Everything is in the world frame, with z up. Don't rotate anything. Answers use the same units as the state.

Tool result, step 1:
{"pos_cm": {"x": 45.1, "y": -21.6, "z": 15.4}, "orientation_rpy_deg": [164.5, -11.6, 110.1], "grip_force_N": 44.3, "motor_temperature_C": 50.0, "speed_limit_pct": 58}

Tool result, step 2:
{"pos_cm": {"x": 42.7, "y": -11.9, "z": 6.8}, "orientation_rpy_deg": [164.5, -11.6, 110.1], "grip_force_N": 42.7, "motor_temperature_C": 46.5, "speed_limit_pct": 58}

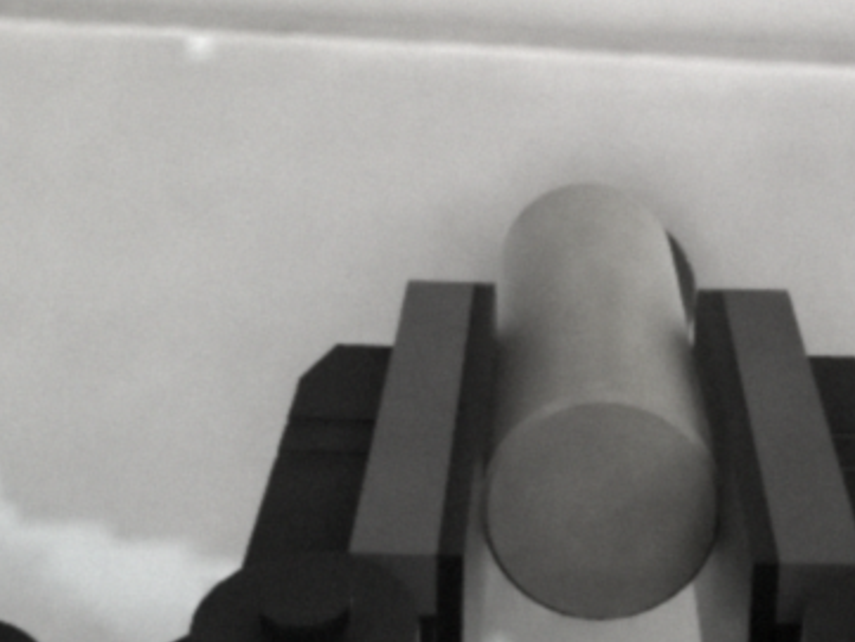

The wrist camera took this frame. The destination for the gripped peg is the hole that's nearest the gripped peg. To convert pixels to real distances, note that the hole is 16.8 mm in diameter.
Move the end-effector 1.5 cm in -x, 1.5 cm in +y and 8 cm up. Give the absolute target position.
{"x": 41.2, "y": -10.4, "z": 14.8}
